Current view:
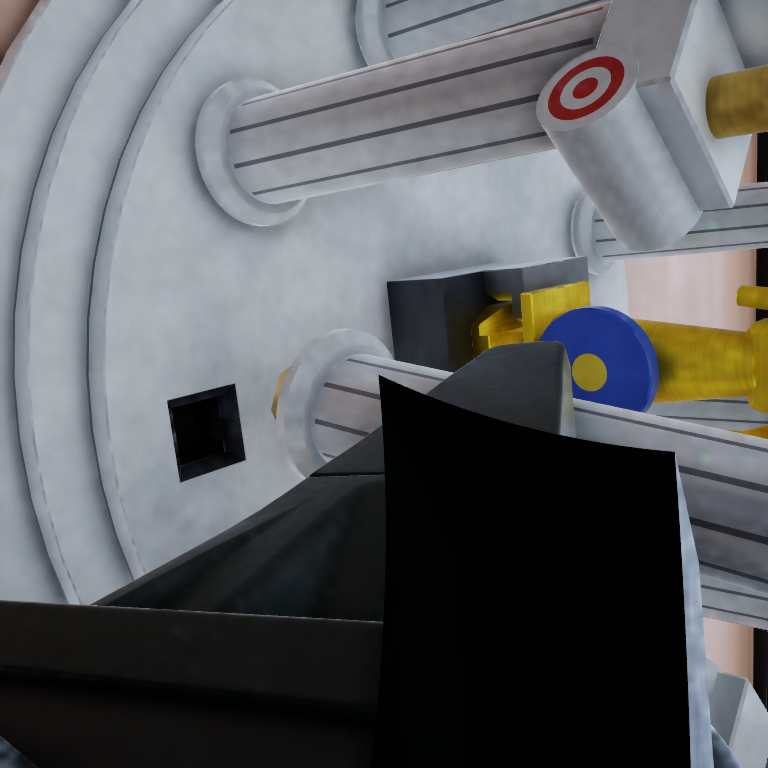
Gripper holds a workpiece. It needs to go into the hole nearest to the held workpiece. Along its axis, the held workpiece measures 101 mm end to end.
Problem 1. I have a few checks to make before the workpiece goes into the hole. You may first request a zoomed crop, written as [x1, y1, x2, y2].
[90, 230, 410, 550]
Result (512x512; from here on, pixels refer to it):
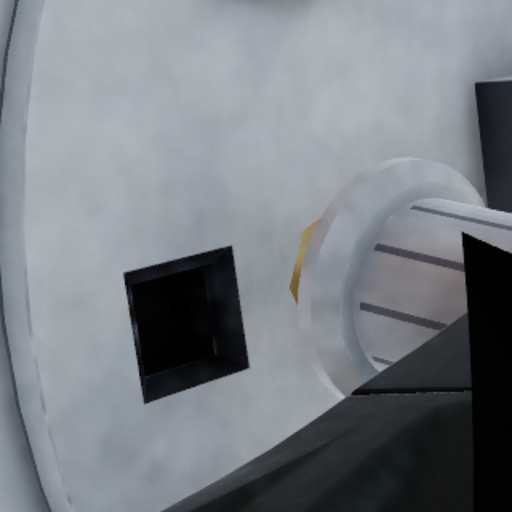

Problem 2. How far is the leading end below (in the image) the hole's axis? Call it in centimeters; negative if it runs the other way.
-0.82

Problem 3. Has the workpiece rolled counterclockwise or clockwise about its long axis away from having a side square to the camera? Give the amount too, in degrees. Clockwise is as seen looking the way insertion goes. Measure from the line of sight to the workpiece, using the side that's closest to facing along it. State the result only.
counterclockwise, 1°

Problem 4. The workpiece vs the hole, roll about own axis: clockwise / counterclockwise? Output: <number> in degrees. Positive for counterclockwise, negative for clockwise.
-22

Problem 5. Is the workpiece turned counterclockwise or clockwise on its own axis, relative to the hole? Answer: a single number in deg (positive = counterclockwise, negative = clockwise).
-22

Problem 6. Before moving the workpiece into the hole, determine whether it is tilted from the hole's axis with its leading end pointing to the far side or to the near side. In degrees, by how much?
0°

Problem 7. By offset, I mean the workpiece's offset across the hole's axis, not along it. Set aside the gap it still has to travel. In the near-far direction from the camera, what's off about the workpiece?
It's too far from the camera.

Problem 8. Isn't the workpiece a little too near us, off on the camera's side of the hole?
No

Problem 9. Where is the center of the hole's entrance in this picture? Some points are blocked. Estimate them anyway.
[189, 322]

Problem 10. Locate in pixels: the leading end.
[318, 264]

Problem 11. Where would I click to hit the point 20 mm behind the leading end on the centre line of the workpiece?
[444, 295]

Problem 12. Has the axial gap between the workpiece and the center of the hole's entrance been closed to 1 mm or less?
no

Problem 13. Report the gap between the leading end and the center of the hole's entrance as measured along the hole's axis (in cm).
1.48 cm

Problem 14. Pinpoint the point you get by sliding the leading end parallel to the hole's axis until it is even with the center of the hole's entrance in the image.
[237, 258]

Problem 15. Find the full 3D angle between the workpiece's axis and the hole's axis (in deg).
7°
